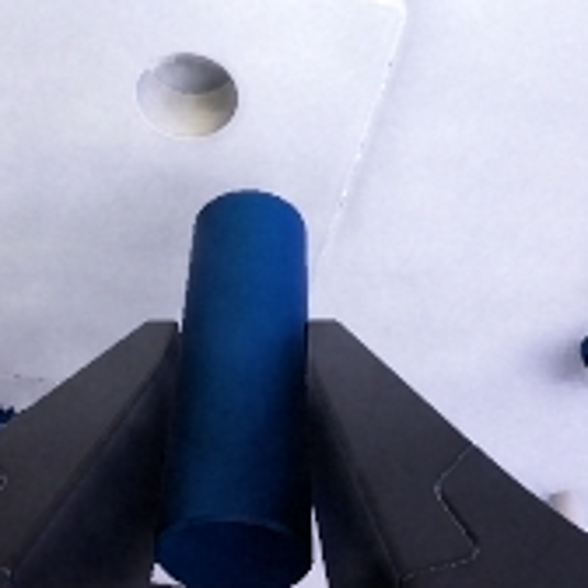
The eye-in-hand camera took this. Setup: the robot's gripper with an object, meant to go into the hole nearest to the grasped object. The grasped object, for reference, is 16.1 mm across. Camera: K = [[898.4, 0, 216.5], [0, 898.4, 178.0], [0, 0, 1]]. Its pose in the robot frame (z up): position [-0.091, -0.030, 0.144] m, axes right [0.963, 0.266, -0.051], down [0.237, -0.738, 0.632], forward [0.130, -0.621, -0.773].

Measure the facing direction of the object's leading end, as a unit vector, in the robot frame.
[0.01, 0.00, -1.00]
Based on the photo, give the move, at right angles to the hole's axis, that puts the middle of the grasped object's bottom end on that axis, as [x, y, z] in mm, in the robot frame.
[-11.6, -0.2, 0.0]
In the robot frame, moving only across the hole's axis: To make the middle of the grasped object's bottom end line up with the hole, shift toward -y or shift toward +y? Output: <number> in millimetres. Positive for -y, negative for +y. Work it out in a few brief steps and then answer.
Move to the right ≈ -11.4 mm, along [0.98, 0.20, 0.00]
Move away from the viewer ≈ -2.1 mm, along [0.20, -0.98, 0.00]
y: -11.4 × 0.2 + -2.1 × -0.98 = -0.2 mm
Final answer: 0.2
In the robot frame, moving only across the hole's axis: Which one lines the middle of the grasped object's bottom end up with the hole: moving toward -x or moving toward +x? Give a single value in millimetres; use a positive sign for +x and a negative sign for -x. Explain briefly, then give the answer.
Move to the right ≈ -11.4 mm, along [0.98, 0.20, 0.00]
Move away from the viewer ≈ -2.1 mm, along [0.20, -0.98, 0.00]
x: -11.4 × 0.98 + -2.1 × 0.2 = -11.6 mm
Final answer: -11.6
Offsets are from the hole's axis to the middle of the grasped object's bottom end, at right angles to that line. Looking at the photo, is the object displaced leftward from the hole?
No
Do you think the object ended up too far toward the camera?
No
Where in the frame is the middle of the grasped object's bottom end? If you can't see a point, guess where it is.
(250, 230)
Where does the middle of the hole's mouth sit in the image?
(186, 98)
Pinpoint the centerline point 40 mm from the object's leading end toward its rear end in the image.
(237, 480)
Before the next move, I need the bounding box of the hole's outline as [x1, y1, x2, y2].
[136, 54, 237, 138]
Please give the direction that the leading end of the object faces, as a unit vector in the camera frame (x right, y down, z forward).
[0.06, -0.63, 0.77]
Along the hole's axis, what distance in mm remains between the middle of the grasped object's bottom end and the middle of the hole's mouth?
28.9 mm
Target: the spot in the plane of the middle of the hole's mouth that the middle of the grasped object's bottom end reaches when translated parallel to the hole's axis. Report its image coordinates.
(253, 114)
